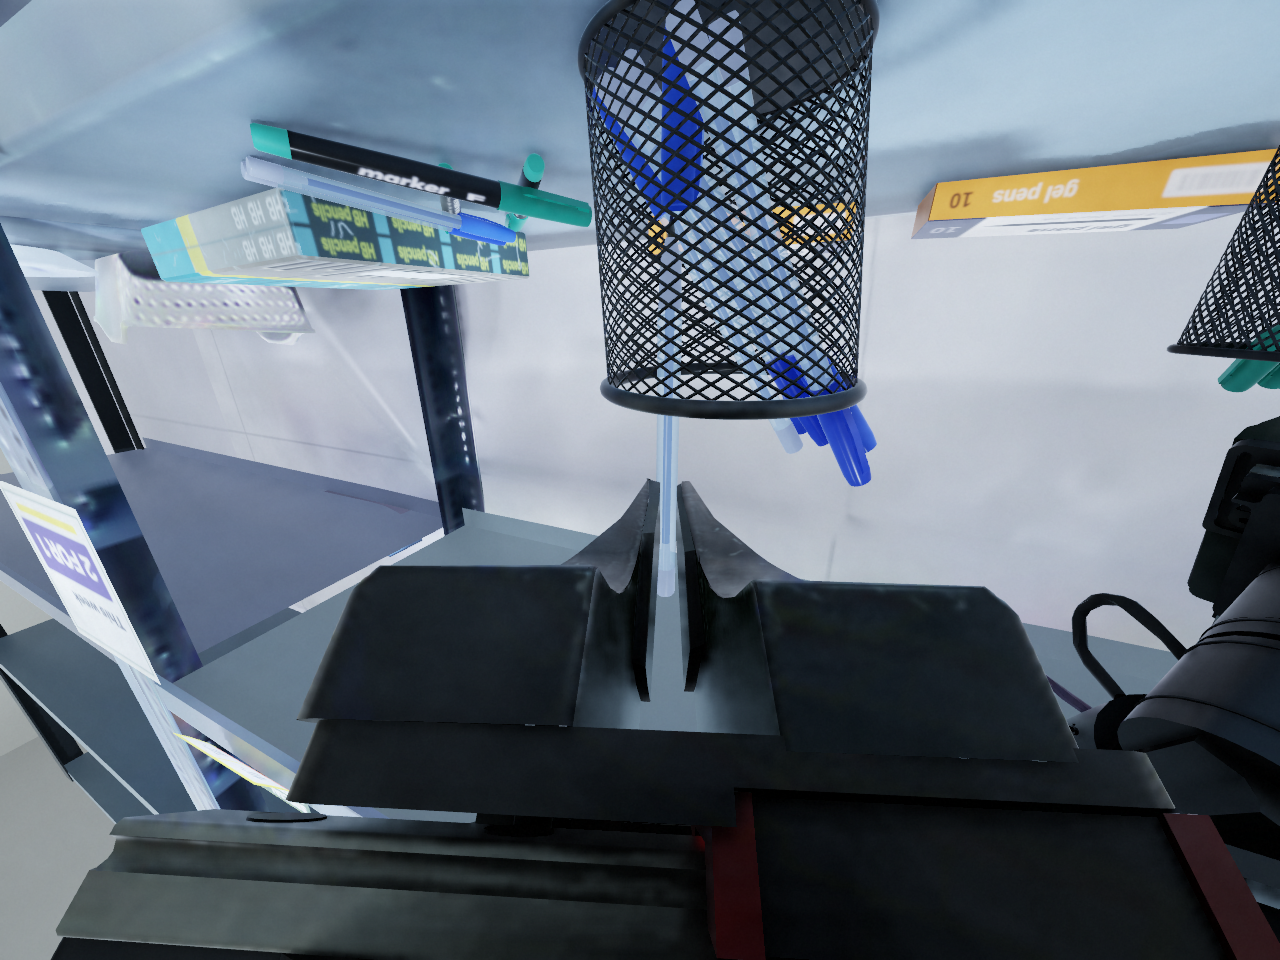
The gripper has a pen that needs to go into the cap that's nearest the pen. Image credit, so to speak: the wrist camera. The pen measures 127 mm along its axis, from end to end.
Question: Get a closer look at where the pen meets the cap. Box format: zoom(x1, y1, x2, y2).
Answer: zoom(580, 190, 740, 350)
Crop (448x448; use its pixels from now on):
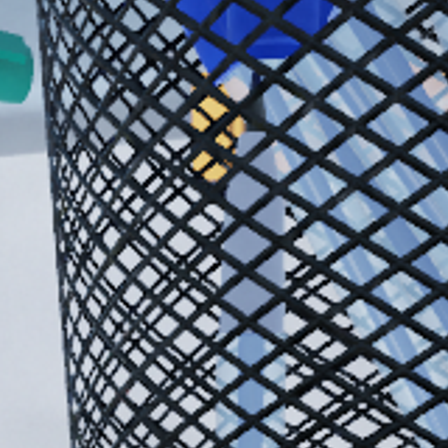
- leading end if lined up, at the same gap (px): [275, 66]
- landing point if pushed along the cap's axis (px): [256, 50]
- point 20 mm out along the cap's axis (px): [273, 269]
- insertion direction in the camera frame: [-0.02, -0.93, -0.37]
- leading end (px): [256, 66]
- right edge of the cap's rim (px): [313, 48]

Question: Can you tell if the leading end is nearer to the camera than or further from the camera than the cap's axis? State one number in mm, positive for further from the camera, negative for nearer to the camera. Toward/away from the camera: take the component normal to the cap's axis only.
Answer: -0.3

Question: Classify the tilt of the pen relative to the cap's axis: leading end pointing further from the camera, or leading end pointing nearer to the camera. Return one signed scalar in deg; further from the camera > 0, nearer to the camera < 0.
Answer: 0.8
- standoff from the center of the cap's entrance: 1.4 mm
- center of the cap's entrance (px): [275, 50]
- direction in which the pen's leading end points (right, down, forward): [-0.01, -0.93, -0.36]
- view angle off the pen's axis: 79.3 degrees
